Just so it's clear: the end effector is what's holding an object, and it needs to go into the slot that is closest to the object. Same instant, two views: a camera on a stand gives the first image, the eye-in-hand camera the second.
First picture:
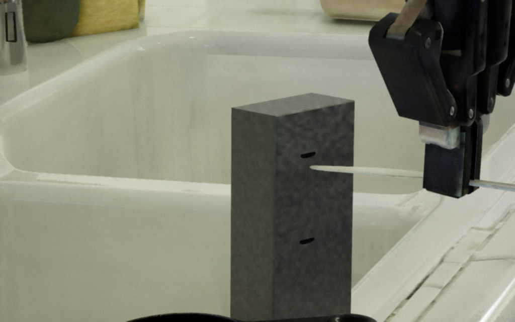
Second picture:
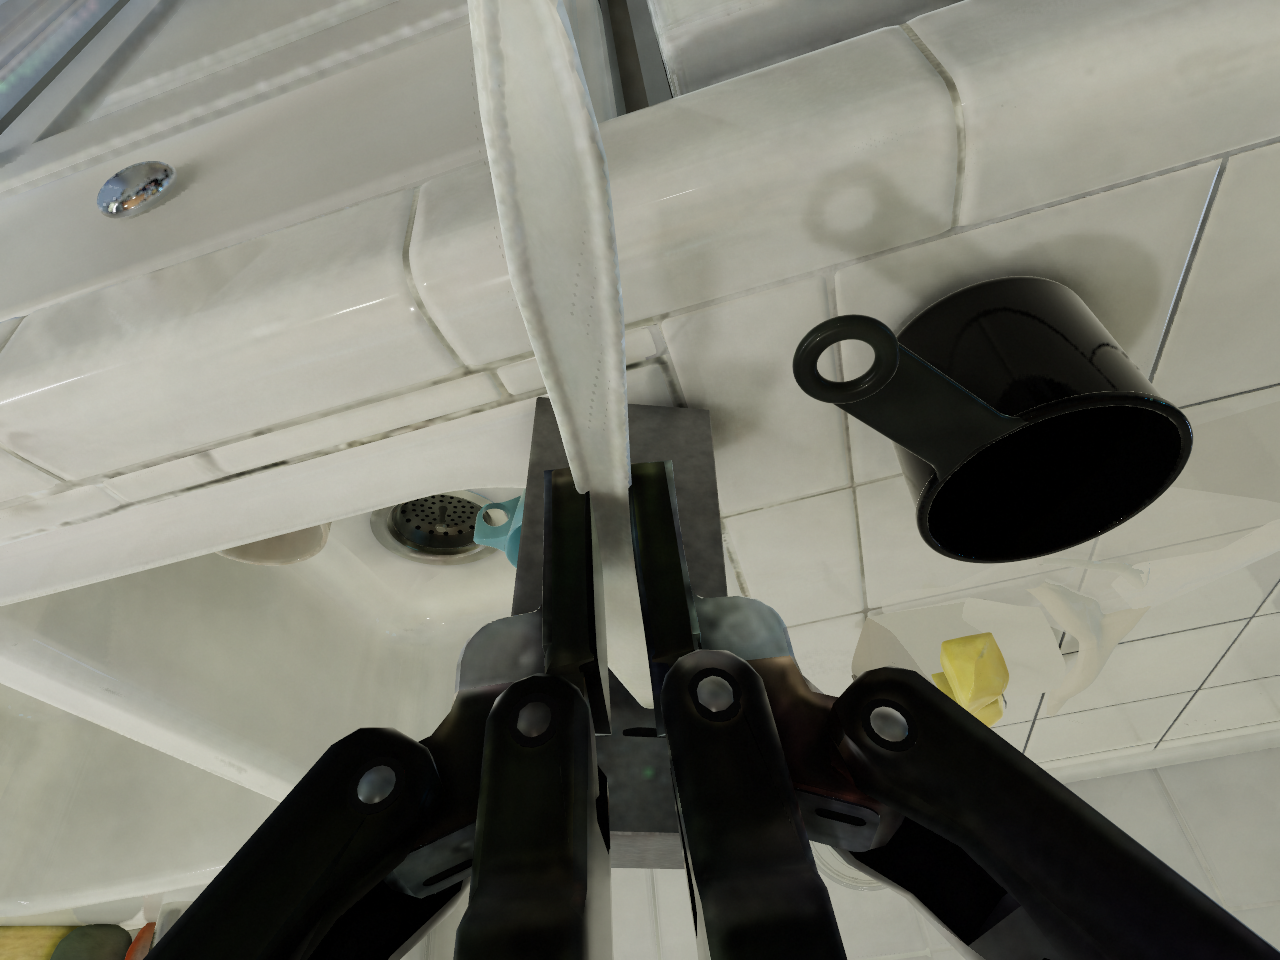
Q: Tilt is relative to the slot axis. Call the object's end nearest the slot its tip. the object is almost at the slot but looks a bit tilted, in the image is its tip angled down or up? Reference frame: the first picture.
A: its tip is angled down.
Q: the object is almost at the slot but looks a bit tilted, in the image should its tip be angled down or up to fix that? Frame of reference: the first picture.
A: its tip should be angled up.
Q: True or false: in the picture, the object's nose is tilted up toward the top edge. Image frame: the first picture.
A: False
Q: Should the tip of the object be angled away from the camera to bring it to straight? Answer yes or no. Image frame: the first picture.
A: yes
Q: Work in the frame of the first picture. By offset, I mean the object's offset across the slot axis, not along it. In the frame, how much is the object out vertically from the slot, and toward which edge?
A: 5.4 mm, toward the bottom edge
